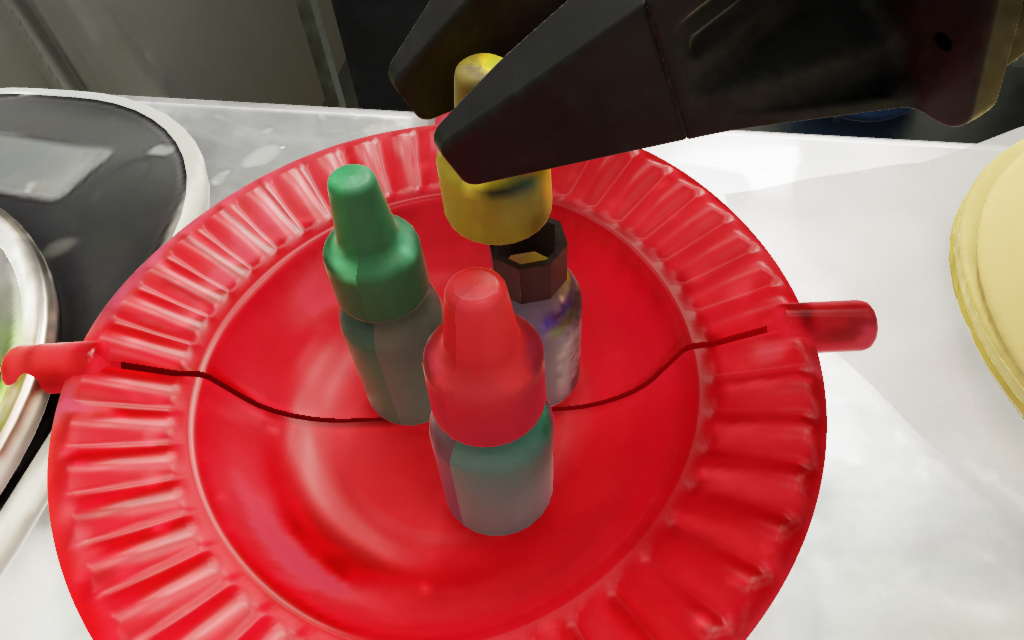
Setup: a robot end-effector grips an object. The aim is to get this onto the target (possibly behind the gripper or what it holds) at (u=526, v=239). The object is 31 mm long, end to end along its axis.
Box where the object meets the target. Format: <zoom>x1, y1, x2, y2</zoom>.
<zoom>360, 20, 690, 350</zoom>
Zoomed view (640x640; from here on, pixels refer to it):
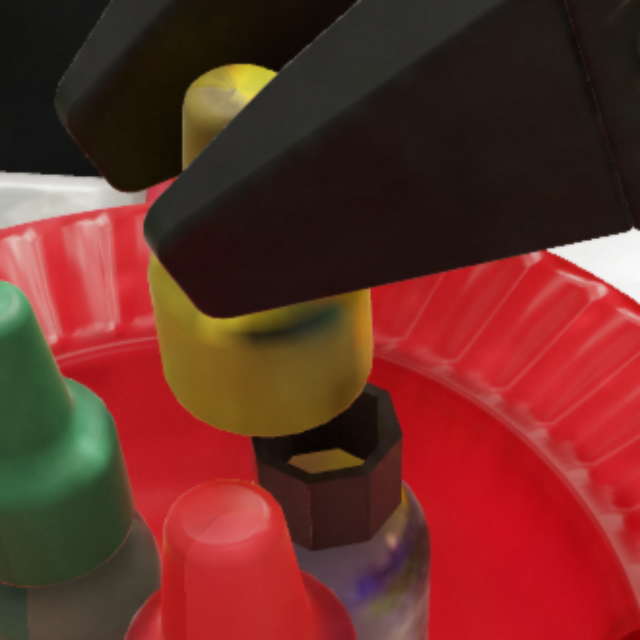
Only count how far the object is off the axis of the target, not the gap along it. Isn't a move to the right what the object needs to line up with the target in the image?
Yes
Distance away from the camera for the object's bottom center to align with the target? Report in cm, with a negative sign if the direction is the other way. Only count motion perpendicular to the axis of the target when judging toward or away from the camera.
0.16
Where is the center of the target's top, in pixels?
(323, 424)
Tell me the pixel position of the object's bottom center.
(268, 362)
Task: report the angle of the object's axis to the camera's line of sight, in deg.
46 degrees
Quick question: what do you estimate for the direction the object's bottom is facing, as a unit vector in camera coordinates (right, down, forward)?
[0.05, 0.60, 0.80]
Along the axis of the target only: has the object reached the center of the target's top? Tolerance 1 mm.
no
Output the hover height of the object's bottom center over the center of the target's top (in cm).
1.09 cm
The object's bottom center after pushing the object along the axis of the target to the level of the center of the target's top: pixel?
(274, 438)
